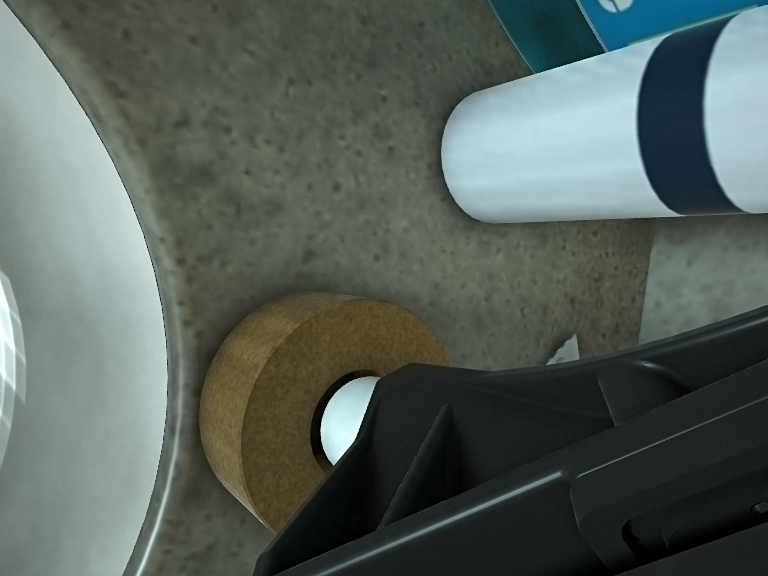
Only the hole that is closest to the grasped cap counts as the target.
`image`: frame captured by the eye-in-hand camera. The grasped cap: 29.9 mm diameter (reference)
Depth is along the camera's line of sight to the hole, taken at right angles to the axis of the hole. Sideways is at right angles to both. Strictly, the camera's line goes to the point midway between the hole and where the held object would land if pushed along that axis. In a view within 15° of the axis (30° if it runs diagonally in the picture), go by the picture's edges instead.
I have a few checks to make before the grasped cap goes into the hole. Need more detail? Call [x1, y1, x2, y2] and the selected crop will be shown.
[240, 310, 430, 500]
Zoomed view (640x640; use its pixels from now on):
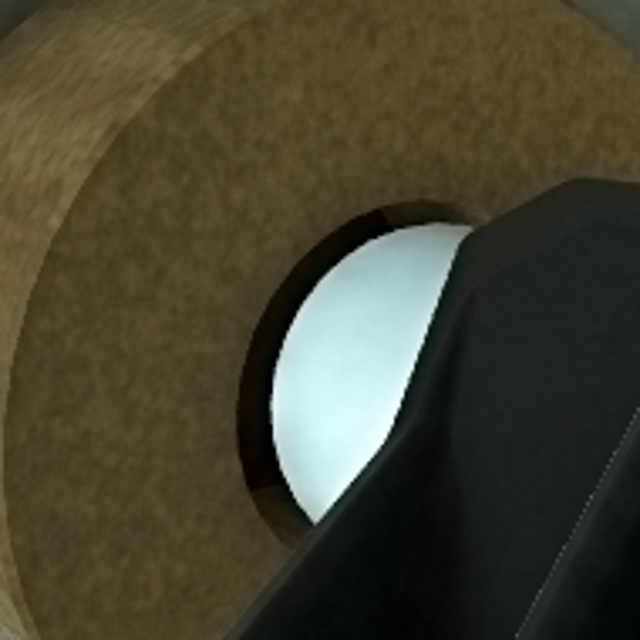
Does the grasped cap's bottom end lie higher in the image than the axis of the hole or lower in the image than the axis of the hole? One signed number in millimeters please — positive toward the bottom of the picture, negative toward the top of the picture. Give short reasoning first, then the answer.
Leading end at [414, 386], hole at [407, 389]
Gap along the axis ≈ 1.6 mm
Pushed straight in, it lands at [405, 382]
Its miss has a component of 6.0 px toward the top of the picture
Scale that way ≈ 11.35 px/mm
Offset = 6.0 / 11.35 = 0.5 mm
Final answer: -0.5
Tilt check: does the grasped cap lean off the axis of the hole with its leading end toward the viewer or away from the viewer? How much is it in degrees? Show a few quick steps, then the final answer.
If it were straight, the grasped cap would be seen about 36° from end-on
It's seen about 32° from end-on
Its back end leans 36 - 32 = 4° toward the viewer, so its leading end points away from the viewer
Final answer: 4° away
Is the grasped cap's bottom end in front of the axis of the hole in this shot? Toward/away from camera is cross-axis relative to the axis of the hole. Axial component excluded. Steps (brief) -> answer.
Leading end at [414, 386], hole at [407, 389]
Gap along the axis ≈ 1.6 mm
Pushed straight in, it lands at [405, 382]
Its miss has a component of 5.6 px toward the viewer
Scale that way ≈ 9.05 px/mm
Offset = 5.6 / 9.05 = 0.6 mm
Final answer: Yes
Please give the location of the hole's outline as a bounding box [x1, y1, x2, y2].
[236, 201, 561, 581]
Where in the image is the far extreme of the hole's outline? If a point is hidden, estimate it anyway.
[542, 452]
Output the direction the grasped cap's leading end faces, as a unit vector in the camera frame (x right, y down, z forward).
[-0.51, -0.02, 0.86]
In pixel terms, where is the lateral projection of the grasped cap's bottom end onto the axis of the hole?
[417, 394]
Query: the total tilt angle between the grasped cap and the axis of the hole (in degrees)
4
